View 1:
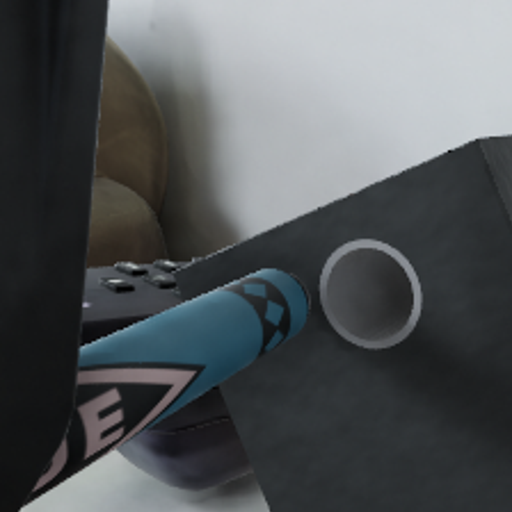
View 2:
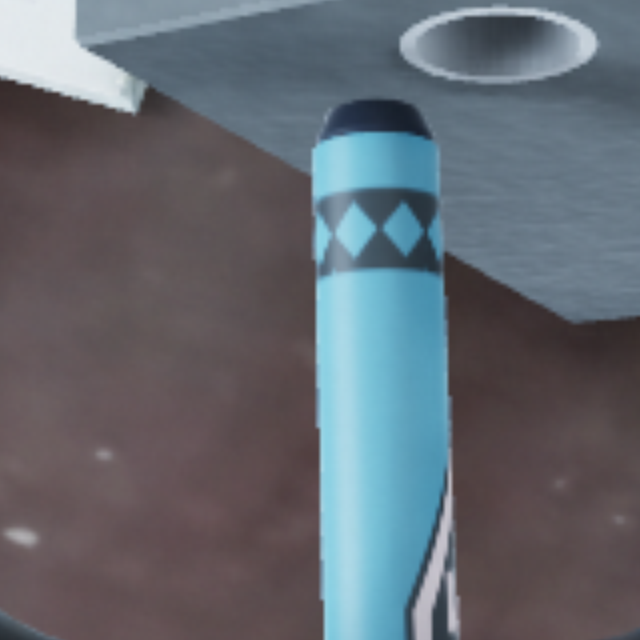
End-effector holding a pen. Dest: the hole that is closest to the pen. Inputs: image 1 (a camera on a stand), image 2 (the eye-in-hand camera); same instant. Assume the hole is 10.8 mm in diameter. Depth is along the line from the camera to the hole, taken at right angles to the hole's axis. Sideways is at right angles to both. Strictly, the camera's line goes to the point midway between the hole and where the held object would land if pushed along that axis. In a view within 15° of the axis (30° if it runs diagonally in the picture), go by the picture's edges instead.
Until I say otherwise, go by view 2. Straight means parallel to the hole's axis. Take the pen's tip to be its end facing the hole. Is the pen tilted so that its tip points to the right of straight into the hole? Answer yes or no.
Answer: no
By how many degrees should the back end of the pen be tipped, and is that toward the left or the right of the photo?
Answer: 2.3°, toward the left.
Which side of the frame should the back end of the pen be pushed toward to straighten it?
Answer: Left
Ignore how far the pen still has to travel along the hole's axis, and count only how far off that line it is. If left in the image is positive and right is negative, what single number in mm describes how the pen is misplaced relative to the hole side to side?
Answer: +8 mm
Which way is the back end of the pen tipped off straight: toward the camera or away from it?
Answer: The back end is tipped away from the camera.
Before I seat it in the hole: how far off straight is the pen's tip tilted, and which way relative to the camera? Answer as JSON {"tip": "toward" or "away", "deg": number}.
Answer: {"tip": "toward", "deg": 1.9}
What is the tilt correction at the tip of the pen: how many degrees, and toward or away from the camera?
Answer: 1.9° away from the camera
